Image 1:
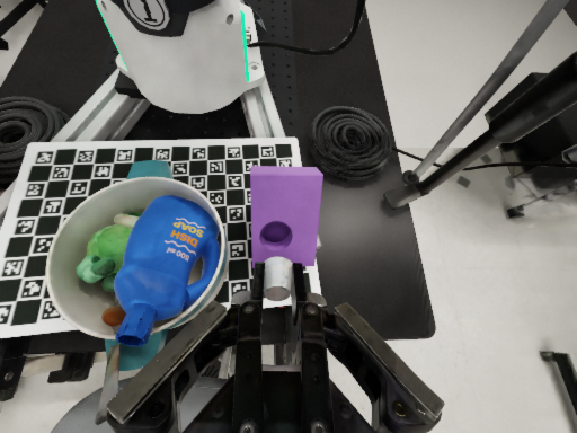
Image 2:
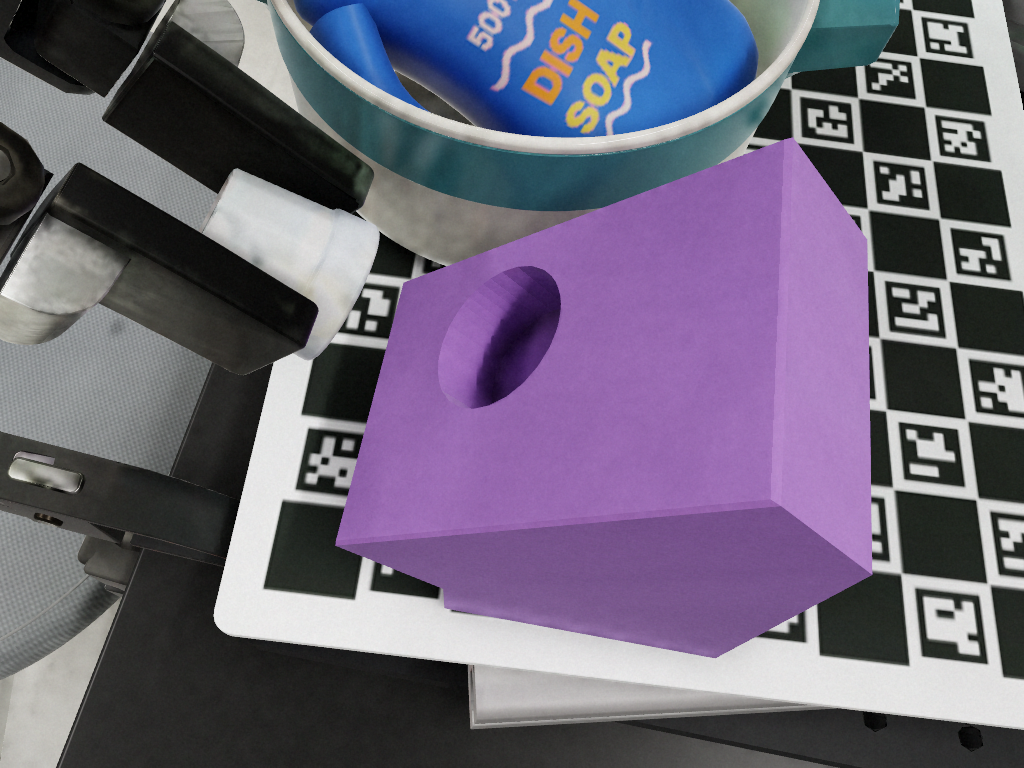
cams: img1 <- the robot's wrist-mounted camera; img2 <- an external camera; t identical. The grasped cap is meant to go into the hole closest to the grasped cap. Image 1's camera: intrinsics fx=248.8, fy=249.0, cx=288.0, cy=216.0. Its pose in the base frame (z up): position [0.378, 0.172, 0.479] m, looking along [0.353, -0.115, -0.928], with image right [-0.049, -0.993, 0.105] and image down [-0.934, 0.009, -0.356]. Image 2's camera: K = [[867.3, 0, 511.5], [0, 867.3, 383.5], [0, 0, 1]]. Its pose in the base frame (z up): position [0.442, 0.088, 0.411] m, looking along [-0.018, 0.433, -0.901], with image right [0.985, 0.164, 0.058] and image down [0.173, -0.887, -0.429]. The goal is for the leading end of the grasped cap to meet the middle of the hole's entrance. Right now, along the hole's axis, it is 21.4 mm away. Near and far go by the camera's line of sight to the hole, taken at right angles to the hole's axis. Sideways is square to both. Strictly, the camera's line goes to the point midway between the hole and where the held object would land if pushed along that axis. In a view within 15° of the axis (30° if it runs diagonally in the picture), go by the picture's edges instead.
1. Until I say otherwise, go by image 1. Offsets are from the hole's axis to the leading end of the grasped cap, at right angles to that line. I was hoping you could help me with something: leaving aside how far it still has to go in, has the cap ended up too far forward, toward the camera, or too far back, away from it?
back
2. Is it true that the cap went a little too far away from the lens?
Yes
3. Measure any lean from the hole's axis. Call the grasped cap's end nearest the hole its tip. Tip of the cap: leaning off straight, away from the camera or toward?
Toward
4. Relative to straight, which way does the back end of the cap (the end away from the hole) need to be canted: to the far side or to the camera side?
Camera side
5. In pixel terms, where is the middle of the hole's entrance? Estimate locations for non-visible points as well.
(276,236)
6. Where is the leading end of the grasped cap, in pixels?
(277,267)
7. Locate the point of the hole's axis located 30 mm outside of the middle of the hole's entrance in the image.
(278,256)
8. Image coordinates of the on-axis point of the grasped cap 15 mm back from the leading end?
(277,283)
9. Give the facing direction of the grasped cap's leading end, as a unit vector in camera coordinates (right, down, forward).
[-0.02, -0.63, 0.78]
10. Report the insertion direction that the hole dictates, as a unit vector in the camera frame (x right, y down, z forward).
[-0.11, -0.40, 0.91]
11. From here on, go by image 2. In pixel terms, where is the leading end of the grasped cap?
(343,294)
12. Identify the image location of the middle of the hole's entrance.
(496,335)
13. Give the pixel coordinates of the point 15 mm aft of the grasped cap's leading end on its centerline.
(259,249)
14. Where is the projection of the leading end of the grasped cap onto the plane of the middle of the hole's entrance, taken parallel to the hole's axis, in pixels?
(434,352)
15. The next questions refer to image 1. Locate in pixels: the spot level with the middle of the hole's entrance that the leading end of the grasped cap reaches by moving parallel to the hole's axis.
(275,252)
